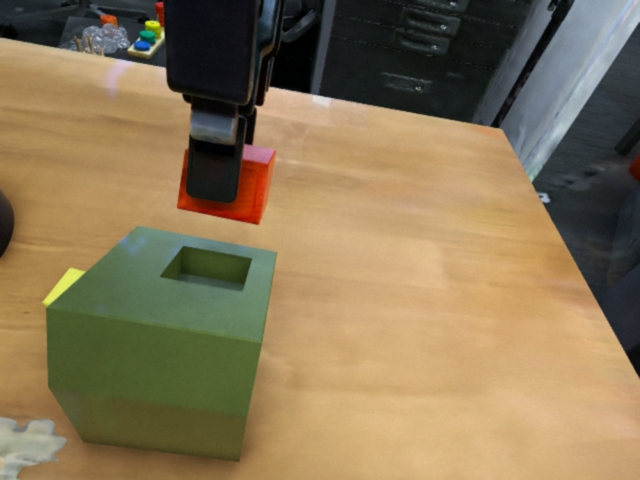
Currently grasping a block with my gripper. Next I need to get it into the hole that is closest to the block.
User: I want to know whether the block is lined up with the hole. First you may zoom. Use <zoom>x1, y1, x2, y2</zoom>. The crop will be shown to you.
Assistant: <zoom>120, 160, 290, 330</zoom>
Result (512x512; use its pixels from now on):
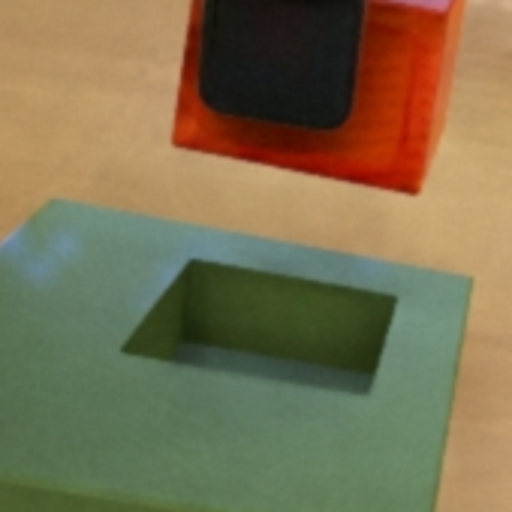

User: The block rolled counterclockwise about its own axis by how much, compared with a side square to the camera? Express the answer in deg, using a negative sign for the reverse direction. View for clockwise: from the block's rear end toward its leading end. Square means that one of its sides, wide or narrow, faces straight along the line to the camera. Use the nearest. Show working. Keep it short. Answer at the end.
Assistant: Across its leading end, its midline runs from [204, 114] to [432, 161]
Square to the camera, that would run from [200, 119] to [433, 156]
So it's rolled about 9° clockwise
Final answer: -9

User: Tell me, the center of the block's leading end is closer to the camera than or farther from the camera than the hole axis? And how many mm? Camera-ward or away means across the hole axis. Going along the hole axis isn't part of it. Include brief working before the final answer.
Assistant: Leading end at [319, 138], hole at [271, 321]
Gap along the axis ≈ 34.2 mm
Pushed straight in, it lands at [293, 321]
Its miss has a component of 2.4 px farther from the camera
Scale that way ≈ 2.65 px/mm
Offset = 2.4 / 2.65 = 0.9 mm
Final answer: farther, 0.9 mm

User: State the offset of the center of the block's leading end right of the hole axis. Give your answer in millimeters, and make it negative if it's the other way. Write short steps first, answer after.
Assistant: Leading end at [319, 138], hole at [271, 321]
Gap along the axis ≈ 34.2 mm
Pushed straight in, it lands at [293, 321]
Its miss has a component of 21.5 px right
Scale that way ≈ 5.92 px/mm
Offset = 21.5 / 5.92 = 3.6 mm
Final answer: 3.6

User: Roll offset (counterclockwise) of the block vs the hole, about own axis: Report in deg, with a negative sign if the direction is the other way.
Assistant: -1
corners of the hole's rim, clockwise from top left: [187, 256], [398, 296], [368, 397], [118, 352]
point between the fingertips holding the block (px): [299, 86]
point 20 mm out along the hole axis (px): [285, 216]
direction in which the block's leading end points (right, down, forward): [-0.22, 0.91, 0.35]
